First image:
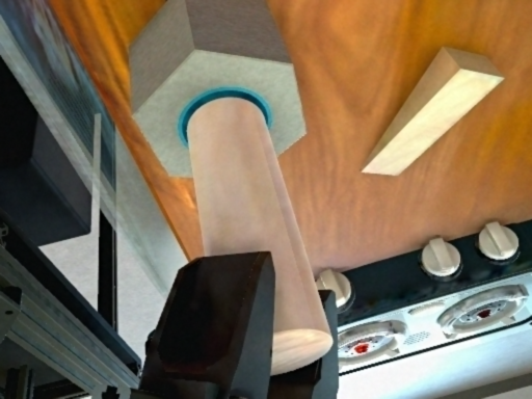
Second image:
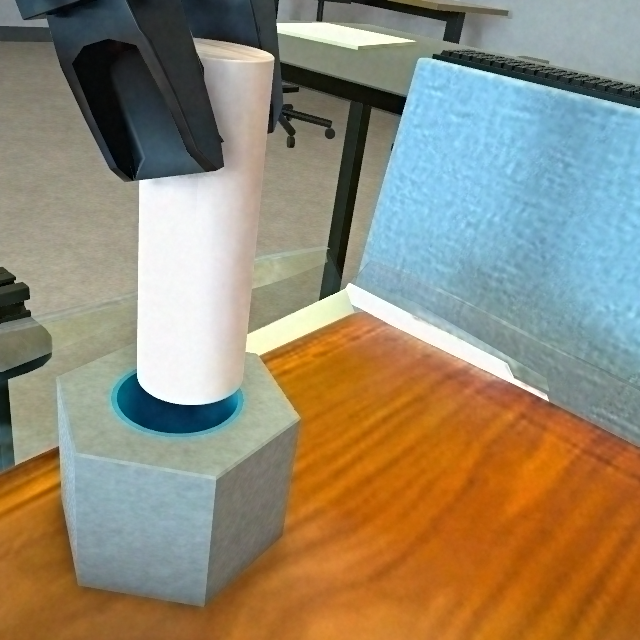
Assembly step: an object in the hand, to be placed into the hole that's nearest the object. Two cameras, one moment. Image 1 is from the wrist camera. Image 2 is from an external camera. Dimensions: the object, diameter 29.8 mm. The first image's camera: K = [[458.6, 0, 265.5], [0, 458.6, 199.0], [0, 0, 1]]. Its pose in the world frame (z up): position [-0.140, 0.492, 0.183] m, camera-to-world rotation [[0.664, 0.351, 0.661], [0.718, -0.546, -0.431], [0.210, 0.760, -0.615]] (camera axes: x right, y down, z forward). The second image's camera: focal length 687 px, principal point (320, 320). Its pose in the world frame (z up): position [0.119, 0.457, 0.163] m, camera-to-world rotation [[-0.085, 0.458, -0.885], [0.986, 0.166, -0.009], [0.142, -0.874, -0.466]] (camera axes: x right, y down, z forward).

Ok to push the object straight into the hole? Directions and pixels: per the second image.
No. Move the object 3.0 mm left and 2.5 mm to the near side. Then guide it straight in.
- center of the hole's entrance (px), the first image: (225, 125)
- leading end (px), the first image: (226, 128)
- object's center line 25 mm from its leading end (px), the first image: (237, 176)
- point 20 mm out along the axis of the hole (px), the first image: (234, 162)
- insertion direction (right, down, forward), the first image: [-0.21, -0.76, 0.61]
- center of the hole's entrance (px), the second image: (178, 396)
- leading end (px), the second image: (190, 375)
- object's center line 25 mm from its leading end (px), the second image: (195, 297)
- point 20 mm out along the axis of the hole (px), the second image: (182, 336)
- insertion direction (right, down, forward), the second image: [-0.14, 0.87, 0.47]
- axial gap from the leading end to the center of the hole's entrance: 5.8 mm
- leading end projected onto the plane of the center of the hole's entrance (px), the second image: (189, 391)
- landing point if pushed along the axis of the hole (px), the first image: (224, 118)
